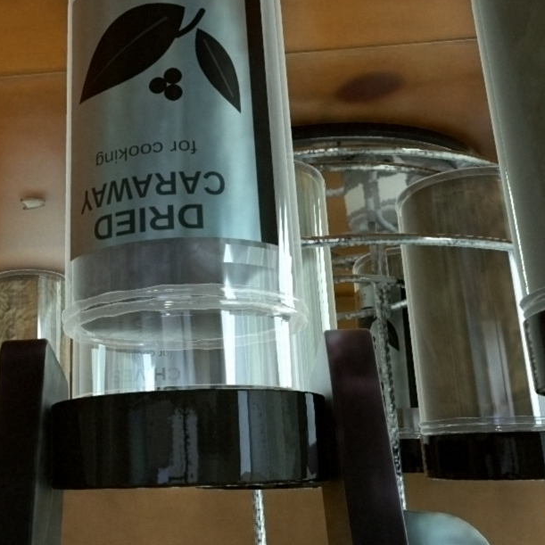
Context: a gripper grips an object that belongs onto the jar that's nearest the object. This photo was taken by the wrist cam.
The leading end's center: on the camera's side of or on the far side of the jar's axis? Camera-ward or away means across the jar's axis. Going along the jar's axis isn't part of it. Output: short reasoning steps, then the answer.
Leading end at [187, 403], jar at [187, 396]
Gap along the axis ≈ 1.8 mm
Pushed straight on, it lands at [187, 392]
Its miss has a component of 4.7 px towards the camera
Scale that way ≈ 0.55 px/mm
Offset = 4.7 / 0.55 = 8.5 mm
So: Camera's side
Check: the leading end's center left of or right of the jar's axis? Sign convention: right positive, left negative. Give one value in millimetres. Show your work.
Leading end at [187, 403], jar at [187, 396]
Gap along the axis ≈ 1.8 mm
Pushed straight on, it lands at [187, 392]
Its miss has a component of 0.3 px left
Scale that way ≈ 5.94 px/mm
Offset = 0.3 / 5.94 = 0.1 mm
So: -0.1
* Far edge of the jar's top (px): [188, 405]
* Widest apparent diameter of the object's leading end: 276 px
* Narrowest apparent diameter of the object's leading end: 26 px
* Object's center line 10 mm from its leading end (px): [190, 467]
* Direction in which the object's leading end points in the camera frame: [-0.03, -0.95, 0.30]
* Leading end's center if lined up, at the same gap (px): [188, 407]
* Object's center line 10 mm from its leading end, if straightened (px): [190, 467]
